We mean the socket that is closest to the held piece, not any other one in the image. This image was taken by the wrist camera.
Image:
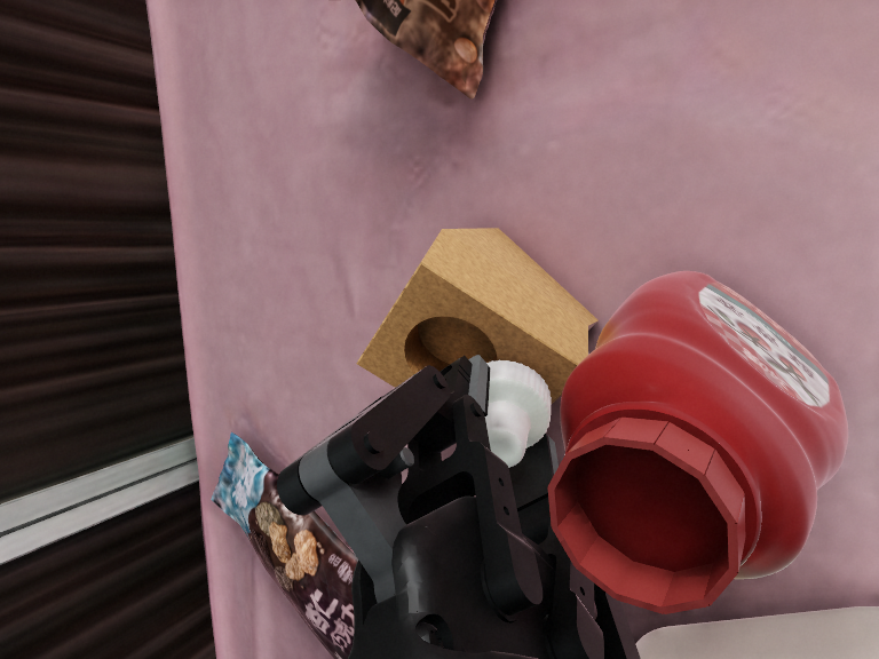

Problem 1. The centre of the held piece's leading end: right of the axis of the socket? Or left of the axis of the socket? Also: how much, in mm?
Right, 27.5 mm

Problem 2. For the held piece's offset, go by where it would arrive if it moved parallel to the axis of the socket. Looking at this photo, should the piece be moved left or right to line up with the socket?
It should be moved left.

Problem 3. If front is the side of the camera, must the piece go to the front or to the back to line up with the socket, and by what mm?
To the front, 10.9 mm.

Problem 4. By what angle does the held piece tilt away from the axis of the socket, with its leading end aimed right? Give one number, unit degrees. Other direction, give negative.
-3.0

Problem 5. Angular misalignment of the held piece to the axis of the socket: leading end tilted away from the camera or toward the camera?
Away

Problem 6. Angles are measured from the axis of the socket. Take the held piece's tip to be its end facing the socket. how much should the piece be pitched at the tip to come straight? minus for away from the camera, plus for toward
+3.8°

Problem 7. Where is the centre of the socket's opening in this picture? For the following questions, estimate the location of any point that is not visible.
(450, 357)

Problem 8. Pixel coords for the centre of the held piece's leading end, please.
(504, 397)

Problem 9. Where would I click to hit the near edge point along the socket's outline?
(459, 318)

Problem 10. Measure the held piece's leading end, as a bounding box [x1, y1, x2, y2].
[460, 359, 551, 432]

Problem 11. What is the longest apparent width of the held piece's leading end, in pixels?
92 px

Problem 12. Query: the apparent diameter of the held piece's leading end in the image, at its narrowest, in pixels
72 px

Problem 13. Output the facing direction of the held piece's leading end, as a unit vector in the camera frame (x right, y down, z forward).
[0.18, -0.49, 0.85]

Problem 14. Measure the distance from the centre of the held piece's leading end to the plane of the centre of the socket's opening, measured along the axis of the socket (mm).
2.2 mm

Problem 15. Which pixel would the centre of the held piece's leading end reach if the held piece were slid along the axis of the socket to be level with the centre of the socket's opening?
(505, 394)

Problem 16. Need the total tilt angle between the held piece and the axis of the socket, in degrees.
4.8 degrees
